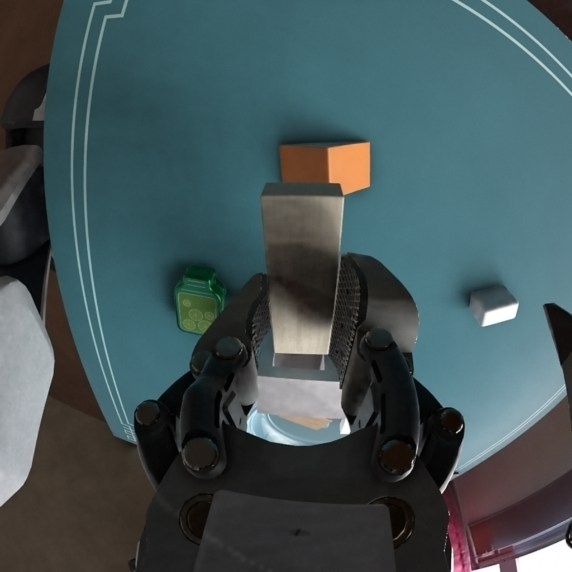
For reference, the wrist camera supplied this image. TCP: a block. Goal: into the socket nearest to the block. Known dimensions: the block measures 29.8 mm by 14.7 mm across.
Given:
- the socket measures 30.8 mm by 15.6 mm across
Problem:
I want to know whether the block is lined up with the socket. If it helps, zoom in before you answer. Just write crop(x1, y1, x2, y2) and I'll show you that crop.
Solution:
crop(130, 90, 450, 410)
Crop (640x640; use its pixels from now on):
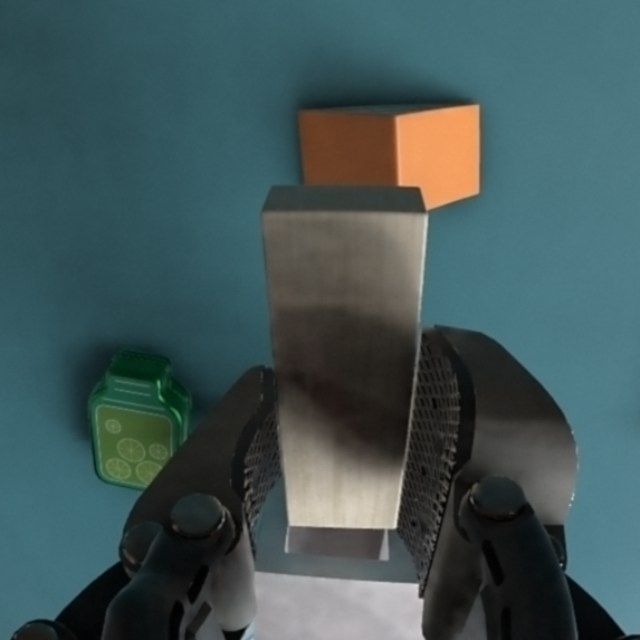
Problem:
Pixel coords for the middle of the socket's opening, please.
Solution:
[337, 537]
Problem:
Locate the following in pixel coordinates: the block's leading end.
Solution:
[342, 507]
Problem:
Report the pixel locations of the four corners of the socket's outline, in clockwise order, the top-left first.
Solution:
[289, 514], [387, 522], [388, 560], [284, 552]
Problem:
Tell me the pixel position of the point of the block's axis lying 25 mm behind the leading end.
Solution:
[343, 446]
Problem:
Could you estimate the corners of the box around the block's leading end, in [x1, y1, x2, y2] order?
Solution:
[287, 486, 395, 529]
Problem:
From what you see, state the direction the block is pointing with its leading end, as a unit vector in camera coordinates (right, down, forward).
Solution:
[0.03, 0.76, 0.64]
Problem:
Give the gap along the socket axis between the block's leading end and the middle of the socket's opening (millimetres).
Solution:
15
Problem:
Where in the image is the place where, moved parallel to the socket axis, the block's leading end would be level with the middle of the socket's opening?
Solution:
[338, 541]
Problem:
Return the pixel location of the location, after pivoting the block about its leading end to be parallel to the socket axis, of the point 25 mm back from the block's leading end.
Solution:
[351, 439]
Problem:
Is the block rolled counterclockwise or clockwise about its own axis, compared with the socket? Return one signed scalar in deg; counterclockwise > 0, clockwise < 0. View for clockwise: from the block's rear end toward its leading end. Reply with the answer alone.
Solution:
-0.3
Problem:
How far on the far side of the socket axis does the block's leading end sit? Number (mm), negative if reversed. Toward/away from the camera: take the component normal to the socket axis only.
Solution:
-2
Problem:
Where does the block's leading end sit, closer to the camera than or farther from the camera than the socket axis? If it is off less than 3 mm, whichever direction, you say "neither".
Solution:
neither
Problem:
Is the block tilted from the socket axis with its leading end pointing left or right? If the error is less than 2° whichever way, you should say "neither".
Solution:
Right
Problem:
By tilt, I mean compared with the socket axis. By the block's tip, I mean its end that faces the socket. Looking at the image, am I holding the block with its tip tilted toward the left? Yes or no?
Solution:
No
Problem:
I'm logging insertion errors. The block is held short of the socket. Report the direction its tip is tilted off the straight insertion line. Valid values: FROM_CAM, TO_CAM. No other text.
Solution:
FROM_CAM
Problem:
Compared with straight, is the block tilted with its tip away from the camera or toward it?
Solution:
It's tilted with its tip away from the camera.
